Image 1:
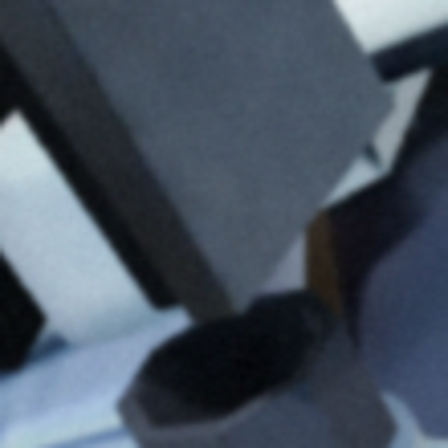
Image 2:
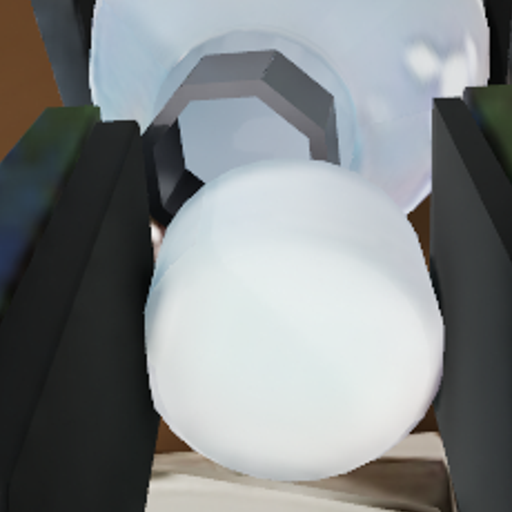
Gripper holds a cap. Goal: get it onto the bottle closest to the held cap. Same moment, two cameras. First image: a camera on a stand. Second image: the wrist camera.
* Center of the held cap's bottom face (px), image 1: [186, 244]
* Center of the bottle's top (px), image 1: [226, 362]
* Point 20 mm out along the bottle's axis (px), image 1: [95, 121]
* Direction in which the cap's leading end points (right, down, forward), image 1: [0.55, 0.81, 0.19]
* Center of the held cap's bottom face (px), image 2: [289, 283]
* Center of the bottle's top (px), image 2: [233, 175]
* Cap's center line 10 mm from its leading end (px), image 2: [291, 348]
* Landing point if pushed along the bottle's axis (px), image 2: [296, 255]
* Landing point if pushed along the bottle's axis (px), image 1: [218, 303]

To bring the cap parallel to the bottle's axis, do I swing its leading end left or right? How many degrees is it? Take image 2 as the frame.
Right, 7°

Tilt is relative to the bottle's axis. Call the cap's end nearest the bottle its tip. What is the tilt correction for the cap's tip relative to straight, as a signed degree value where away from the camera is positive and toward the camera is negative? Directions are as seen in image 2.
-3°

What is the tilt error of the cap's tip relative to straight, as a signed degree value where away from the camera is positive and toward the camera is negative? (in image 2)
+3°

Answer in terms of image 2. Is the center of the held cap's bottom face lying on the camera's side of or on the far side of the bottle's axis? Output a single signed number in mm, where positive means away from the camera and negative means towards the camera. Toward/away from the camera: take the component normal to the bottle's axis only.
5.3

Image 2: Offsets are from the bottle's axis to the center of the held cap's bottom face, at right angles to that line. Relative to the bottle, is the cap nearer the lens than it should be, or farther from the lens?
Farther

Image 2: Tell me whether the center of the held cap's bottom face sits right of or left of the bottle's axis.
Right

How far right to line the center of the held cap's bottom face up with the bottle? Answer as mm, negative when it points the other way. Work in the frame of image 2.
-7.2
